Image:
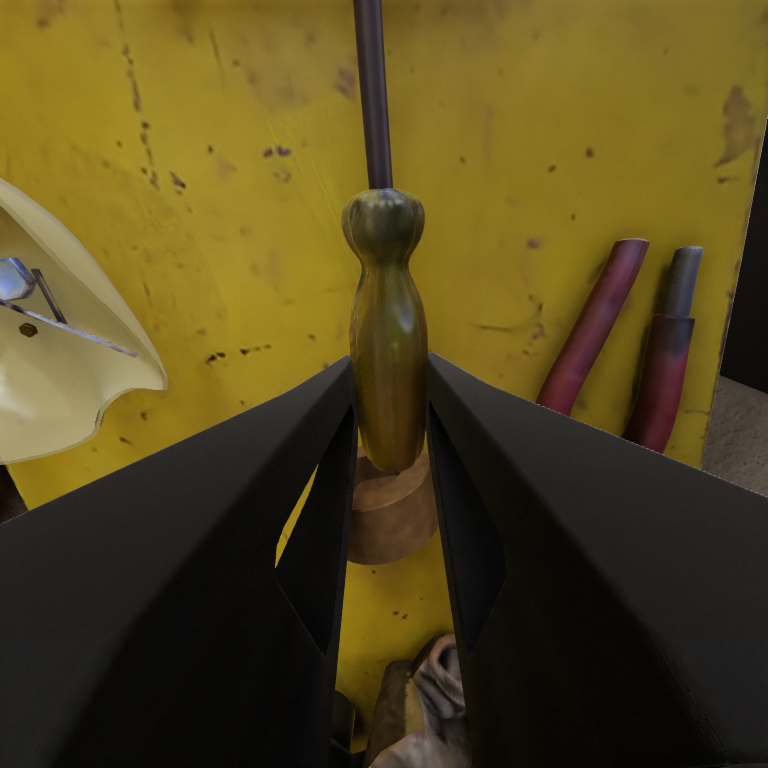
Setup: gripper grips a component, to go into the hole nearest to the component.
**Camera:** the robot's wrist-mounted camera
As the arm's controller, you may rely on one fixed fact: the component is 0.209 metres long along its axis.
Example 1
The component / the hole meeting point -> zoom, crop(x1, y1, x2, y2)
crop(230, 250, 570, 590)
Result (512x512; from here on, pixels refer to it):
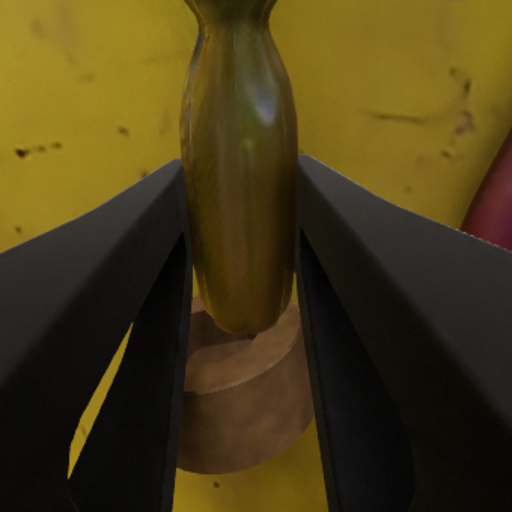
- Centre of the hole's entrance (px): [213, 330]
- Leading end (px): [247, 317]
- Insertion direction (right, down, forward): [0.23, 0.94, 0.27]
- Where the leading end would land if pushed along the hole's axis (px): [253, 340]
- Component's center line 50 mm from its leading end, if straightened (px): [186, 73]

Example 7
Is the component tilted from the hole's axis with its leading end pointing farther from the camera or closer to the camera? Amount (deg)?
Farther, 11 degrees

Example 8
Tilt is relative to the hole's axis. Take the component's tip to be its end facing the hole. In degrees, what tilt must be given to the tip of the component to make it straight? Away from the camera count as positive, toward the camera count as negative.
-11°

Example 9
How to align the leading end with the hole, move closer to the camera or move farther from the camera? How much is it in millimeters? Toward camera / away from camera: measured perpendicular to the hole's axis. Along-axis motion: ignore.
Farther, 8.5 mm

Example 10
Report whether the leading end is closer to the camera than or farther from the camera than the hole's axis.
Closer

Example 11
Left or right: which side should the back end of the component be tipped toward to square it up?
Left
